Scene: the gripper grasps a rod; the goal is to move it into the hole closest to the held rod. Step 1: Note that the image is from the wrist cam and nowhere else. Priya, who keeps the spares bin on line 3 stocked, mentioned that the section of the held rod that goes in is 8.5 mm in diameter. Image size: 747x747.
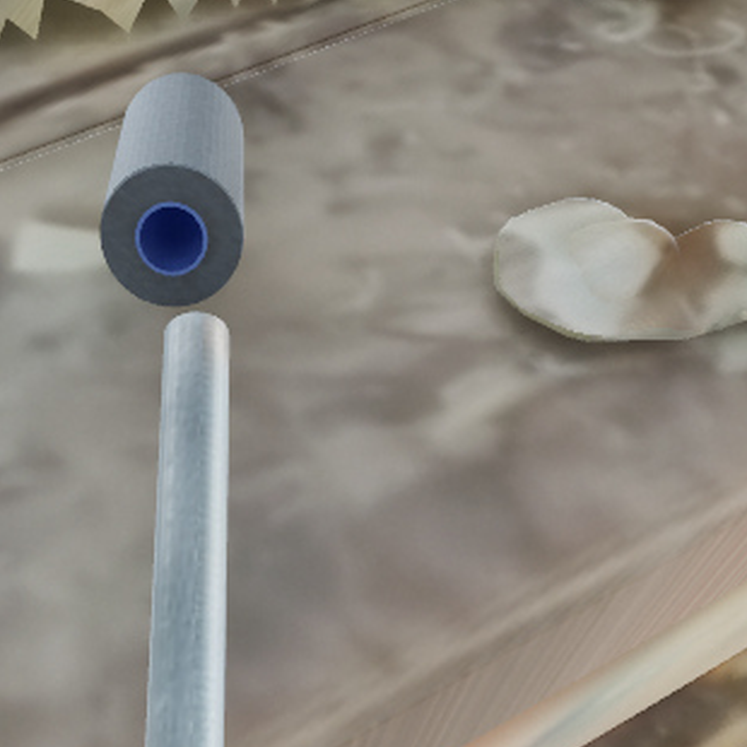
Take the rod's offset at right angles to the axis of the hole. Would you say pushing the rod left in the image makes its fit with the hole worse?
No

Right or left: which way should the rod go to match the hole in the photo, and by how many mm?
Left, 5 mm

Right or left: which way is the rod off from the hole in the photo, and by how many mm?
Right, 5 mm

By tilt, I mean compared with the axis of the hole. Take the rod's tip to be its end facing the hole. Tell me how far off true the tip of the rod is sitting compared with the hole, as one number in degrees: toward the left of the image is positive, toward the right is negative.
2°

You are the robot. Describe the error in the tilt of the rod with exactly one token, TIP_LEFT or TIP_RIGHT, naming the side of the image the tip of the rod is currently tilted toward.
TIP_LEFT

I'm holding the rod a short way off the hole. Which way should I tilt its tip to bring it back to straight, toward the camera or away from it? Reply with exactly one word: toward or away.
away
